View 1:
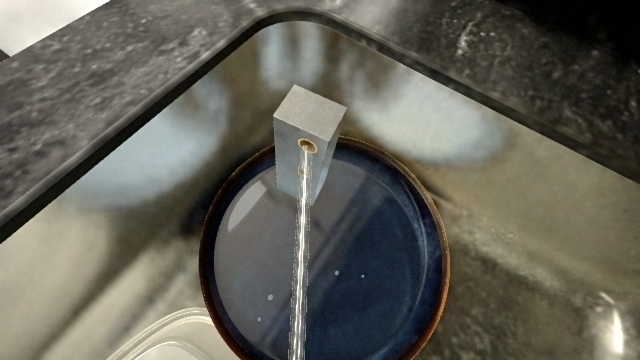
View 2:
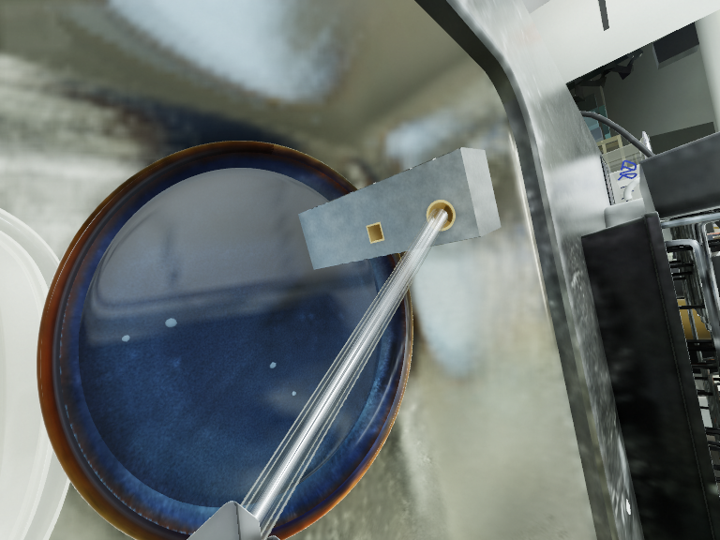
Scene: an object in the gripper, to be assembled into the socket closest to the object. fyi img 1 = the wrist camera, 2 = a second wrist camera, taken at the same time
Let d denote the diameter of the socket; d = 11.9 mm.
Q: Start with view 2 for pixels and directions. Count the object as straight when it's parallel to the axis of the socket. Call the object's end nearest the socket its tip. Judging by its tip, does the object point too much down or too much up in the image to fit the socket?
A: up
